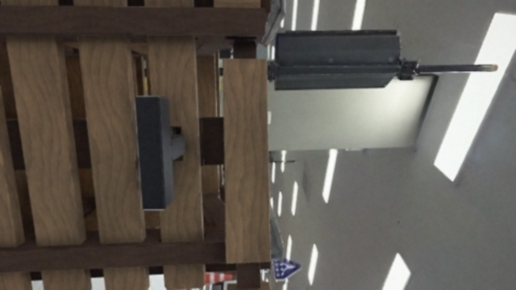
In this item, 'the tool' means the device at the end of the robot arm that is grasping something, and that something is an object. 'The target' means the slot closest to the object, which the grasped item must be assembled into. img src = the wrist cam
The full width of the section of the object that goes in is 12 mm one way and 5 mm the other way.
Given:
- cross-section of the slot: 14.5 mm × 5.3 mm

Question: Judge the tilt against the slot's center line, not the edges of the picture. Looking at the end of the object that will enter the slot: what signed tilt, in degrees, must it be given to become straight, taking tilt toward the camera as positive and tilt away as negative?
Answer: 11°

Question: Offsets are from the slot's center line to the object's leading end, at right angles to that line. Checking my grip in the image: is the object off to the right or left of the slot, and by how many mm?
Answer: Right, 2.0 mm

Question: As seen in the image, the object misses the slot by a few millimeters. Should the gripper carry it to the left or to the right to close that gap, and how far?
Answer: To the left, 2.0 mm
